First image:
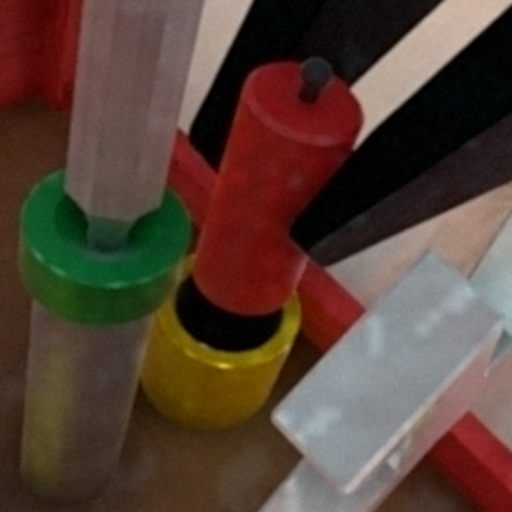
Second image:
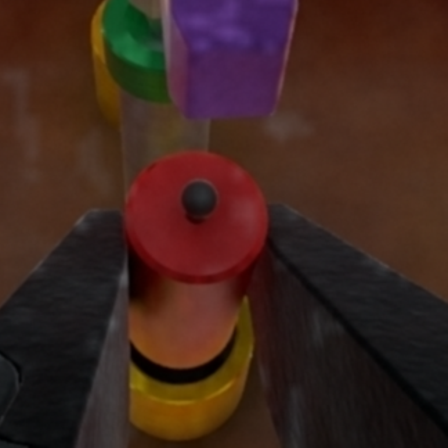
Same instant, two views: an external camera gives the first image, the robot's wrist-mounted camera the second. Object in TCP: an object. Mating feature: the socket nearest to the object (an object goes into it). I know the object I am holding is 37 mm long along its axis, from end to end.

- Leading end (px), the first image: (244, 276)
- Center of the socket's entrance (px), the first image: (231, 304)
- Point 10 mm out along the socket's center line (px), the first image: (245, 262)
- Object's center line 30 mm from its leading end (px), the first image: (302, 111)
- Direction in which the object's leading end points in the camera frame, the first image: [-0.38, 0.67, 0.63]
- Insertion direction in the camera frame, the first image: [-0.37, 0.63, 0.68]
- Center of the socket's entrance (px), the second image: (177, 325)
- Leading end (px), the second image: (178, 312)
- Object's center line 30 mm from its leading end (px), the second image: (195, 220)
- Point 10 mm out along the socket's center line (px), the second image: (179, 297)
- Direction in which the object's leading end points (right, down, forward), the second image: [0.01, 0.53, 0.85]
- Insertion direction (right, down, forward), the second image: [0.04, 0.57, 0.82]
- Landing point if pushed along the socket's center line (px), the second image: (177, 330)
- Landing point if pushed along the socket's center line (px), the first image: (234, 303)
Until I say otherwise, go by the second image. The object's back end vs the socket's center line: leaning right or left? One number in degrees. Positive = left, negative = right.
-2
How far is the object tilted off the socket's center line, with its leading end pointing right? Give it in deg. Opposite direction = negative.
-2
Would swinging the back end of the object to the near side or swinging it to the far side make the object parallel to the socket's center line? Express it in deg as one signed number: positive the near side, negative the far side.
-3
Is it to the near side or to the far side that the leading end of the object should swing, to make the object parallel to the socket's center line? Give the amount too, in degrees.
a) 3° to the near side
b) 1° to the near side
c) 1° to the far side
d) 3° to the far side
a
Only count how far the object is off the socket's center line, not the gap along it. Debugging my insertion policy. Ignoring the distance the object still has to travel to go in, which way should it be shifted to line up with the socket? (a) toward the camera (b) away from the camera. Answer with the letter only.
b
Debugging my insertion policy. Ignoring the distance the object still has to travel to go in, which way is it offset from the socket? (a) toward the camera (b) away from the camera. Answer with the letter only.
a
